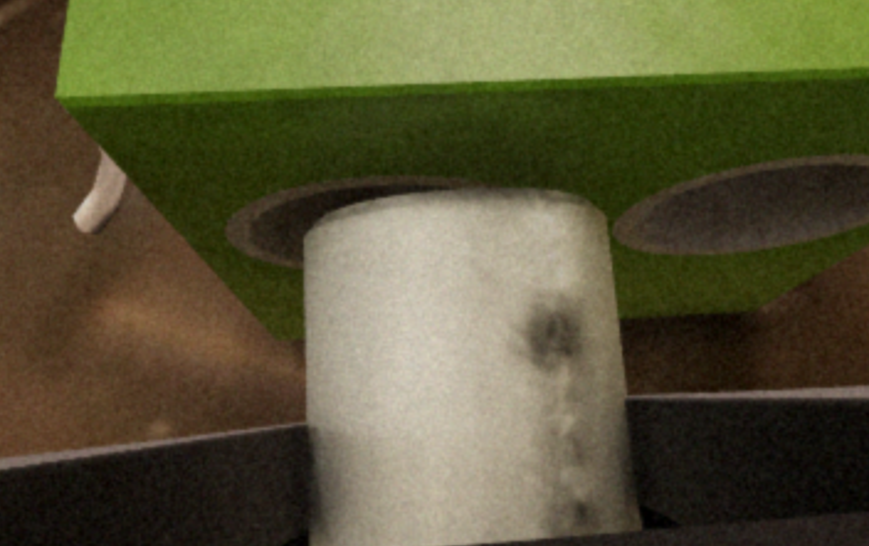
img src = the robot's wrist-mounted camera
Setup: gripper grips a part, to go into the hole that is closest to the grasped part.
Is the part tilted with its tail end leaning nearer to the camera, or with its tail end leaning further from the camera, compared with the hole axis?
further

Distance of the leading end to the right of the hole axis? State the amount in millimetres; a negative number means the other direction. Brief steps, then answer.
Leading end at [455, 219], hole at [388, 232]
Gap along the axis ≈ 3.1 mm
Pushed straight in, it lands at [453, 193]
Its miss has a component of 67.1 px to the right
Scale that way ≈ 8.15 px/mm
Offset = 67.1 / 8.15 = 8.2 mm
So: 8.2

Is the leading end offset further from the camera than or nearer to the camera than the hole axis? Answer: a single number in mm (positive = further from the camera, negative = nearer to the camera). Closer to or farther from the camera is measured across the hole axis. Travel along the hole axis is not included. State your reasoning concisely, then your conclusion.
Leading end at [455, 219], hole at [388, 232]
Gap along the axis ≈ 3.1 mm
Pushed straight in, it lands at [453, 193]
Its miss has a component of 35.7 px nearer to the camera
Scale that way ≈ 2.63 px/mm
Offset = 35.7 / 2.63 = 13.6 mm
So: -13.6

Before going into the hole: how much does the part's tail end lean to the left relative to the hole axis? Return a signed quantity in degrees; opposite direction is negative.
0
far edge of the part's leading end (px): [450, 242]
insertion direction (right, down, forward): [-0.07, -0.92, 0.39]
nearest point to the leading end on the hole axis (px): [388, 255]
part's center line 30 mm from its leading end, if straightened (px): [473, 504]
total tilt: 8 deg
